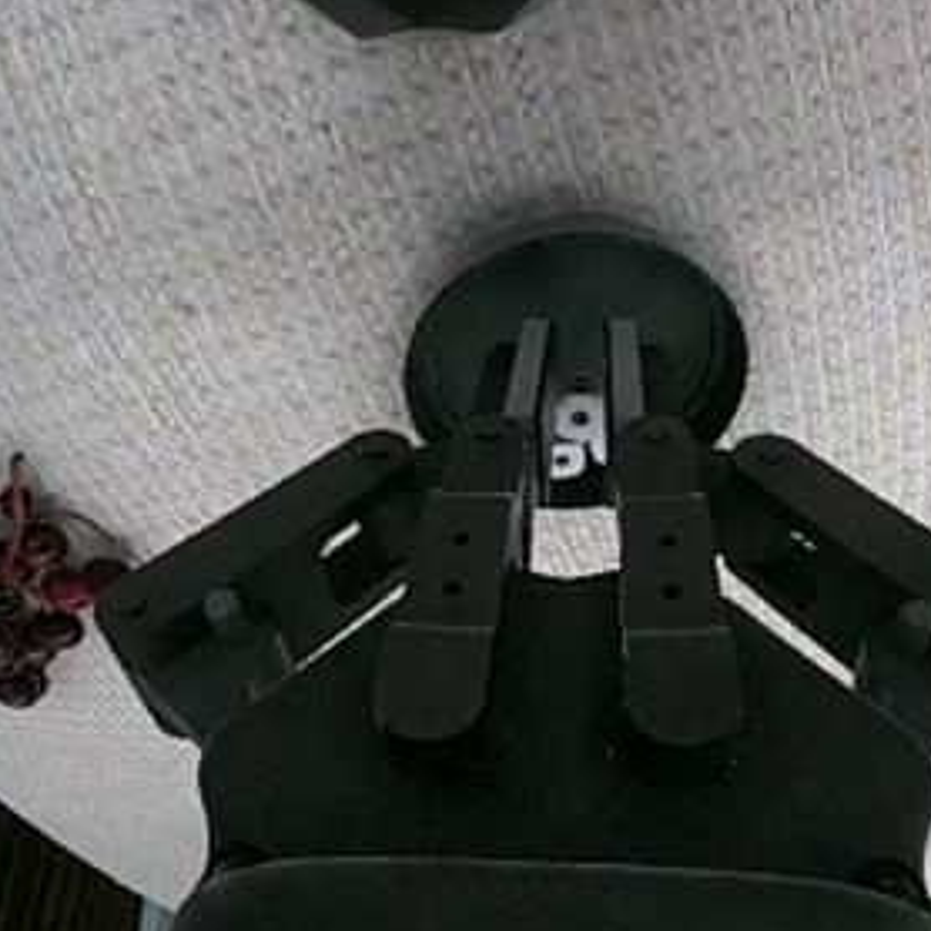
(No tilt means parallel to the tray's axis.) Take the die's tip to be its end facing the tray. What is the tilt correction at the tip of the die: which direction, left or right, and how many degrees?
Left, 7°

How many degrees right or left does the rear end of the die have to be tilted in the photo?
7° right.

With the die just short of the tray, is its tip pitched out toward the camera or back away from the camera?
Back away from the camera
